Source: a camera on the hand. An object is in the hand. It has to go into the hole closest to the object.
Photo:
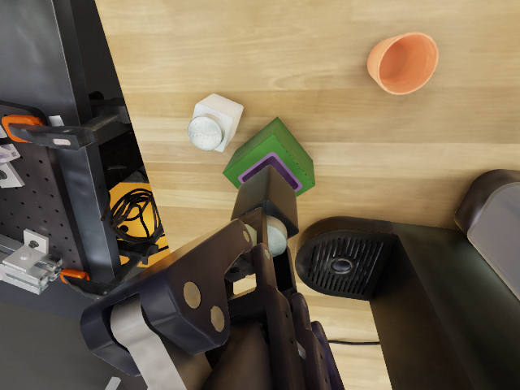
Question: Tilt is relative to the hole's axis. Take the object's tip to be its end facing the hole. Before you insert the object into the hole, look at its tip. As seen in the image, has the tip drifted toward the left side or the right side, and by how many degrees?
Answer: The left side, 4 degrees
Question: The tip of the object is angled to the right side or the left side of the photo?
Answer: It is angled to the left side.
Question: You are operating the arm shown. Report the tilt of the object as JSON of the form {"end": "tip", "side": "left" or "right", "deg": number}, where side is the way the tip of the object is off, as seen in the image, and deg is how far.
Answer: {"end": "tip", "side": "left", "deg": 4}
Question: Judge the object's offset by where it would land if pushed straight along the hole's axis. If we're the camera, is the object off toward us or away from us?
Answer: toward us
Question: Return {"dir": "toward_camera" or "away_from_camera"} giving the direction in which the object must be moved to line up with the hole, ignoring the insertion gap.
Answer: {"dir": "away_from_camera"}
